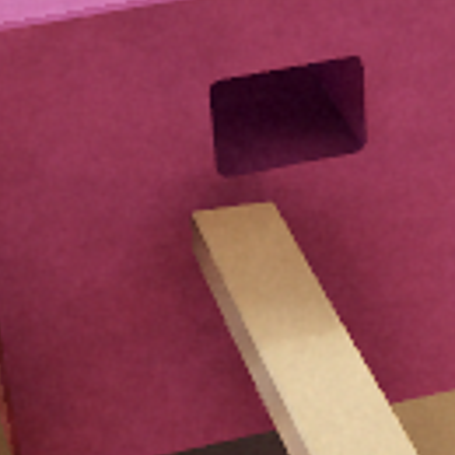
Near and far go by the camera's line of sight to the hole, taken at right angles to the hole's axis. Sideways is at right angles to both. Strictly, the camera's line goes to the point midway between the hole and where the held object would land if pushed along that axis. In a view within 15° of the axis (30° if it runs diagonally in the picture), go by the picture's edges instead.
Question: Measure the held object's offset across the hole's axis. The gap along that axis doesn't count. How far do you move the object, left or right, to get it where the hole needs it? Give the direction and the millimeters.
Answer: 7.0 mm right

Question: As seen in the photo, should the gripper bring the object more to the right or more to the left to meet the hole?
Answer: It should bring it more to the right.

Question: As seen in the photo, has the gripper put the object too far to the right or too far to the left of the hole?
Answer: It has put it too far to the left.

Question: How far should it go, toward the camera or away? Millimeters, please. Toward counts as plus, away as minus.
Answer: +4.1 mm

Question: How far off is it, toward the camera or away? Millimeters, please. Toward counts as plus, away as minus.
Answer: -4.1 mm

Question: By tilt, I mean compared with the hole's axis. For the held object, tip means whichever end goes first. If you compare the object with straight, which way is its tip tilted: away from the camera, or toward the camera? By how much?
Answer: Away from the camera, 2 degrees

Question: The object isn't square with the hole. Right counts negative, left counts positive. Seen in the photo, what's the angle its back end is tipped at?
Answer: -2°

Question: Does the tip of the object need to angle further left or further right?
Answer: Further right
